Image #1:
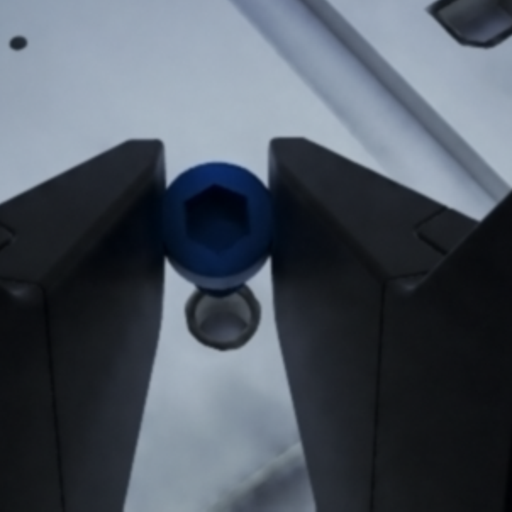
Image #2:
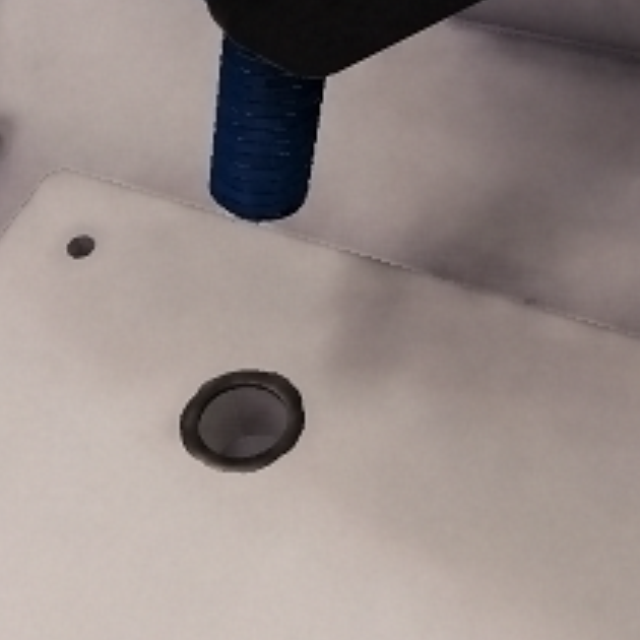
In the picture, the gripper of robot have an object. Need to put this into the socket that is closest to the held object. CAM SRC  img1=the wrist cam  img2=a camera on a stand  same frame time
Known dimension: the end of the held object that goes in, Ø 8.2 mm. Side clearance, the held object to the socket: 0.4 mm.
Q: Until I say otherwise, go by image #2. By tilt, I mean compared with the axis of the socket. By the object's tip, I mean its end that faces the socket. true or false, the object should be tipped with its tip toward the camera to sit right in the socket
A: false
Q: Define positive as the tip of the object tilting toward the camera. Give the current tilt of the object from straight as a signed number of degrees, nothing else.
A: 5
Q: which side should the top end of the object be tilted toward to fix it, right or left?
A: left
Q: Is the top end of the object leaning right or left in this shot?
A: Right.
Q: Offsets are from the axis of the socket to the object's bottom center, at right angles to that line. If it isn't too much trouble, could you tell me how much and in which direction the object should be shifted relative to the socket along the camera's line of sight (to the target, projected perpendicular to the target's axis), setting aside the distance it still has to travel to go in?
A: 2 mm toward the camera
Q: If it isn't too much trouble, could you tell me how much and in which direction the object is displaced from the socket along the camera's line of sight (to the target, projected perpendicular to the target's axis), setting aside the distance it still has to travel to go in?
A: 2 mm away from the camera
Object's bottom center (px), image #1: (218, 266)
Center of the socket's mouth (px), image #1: (222, 313)
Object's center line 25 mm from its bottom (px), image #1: (217, 224)
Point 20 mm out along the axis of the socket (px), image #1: (220, 258)
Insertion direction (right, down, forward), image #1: [0.02, 0.54, 0.84]
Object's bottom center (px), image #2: (257, 191)
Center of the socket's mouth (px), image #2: (242, 420)
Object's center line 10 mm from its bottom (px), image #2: (269, 94)
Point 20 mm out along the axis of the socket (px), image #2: (209, 298)
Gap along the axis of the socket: 30 mm
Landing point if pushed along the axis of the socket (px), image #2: (298, 393)
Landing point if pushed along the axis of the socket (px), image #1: (222, 350)
